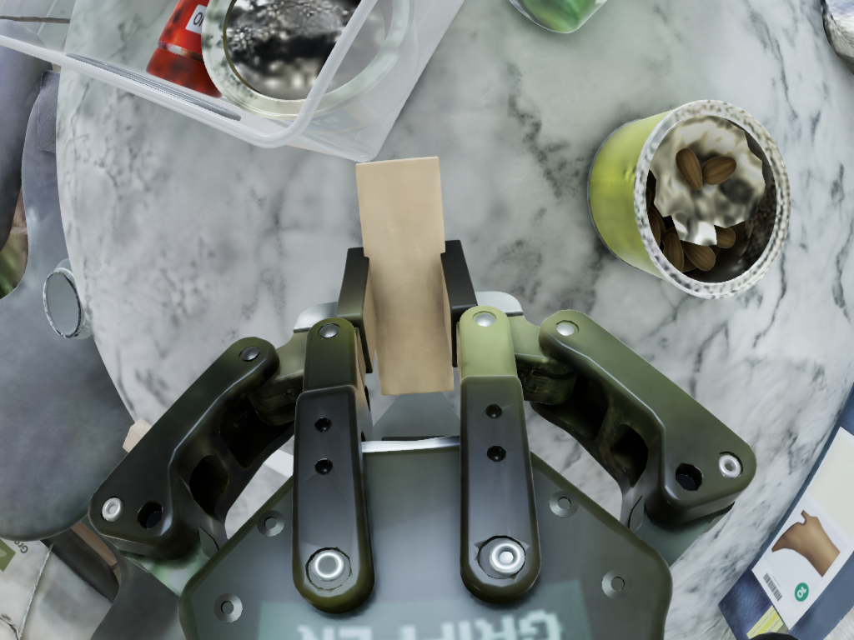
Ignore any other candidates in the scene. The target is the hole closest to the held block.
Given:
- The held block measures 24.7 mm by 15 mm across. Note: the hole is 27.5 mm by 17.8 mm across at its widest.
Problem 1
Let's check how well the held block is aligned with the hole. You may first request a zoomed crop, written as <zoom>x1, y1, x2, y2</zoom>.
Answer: <zoom>150, 100, 630, 580</zoom>
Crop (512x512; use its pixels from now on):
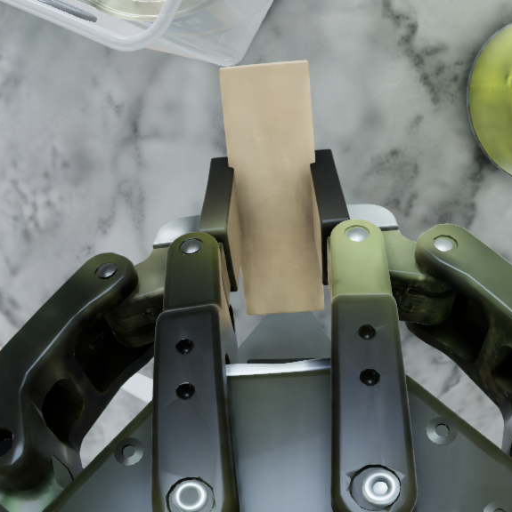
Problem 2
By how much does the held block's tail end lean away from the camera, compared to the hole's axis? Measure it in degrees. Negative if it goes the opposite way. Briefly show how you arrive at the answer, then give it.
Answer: If it were straight, the held block would be seen about 65° from end-on
It's seen about 63° from end-on
Its tail end leans 65 - 63 = 2° closer to the camera, so its leading end points farther from the camera
Final answer: -2
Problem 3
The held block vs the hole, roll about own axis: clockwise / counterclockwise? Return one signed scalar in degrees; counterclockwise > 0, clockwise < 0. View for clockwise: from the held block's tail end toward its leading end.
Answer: 3
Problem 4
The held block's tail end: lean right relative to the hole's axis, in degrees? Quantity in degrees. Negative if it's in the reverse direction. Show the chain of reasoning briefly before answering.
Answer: Leading end at (285, 302)
50 mm back along its center line: (271, 151)
If it were straight, that would be at (275, 149)
The difference has a component of 3.9 px left
At about 3.37 px/mm, that's 3.9 / 3.37 = 1.2 mm
Its tail end leans asin(1.2 / 50) = 1° that way, so its leading end points right
Final answer: -1
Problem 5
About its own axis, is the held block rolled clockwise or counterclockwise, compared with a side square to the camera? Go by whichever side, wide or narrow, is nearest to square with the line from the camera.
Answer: Clockwise
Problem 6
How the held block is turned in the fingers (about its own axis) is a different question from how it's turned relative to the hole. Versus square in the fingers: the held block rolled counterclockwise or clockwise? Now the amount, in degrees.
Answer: Clockwise, 1°
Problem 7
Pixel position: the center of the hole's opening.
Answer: (283, 371)
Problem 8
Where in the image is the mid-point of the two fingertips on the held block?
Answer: (274, 180)
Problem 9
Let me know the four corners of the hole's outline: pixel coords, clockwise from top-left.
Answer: (247, 359), (321, 357), (322, 384), (241, 386)
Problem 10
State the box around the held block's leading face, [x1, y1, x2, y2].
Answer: [246, 290, 324, 316]
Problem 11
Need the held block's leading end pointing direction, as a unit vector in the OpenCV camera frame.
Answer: [0.07, 0.94, 0.33]
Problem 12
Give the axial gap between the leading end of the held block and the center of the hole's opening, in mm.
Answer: 27.0 mm
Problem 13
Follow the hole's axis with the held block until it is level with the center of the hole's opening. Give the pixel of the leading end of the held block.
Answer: (290, 371)
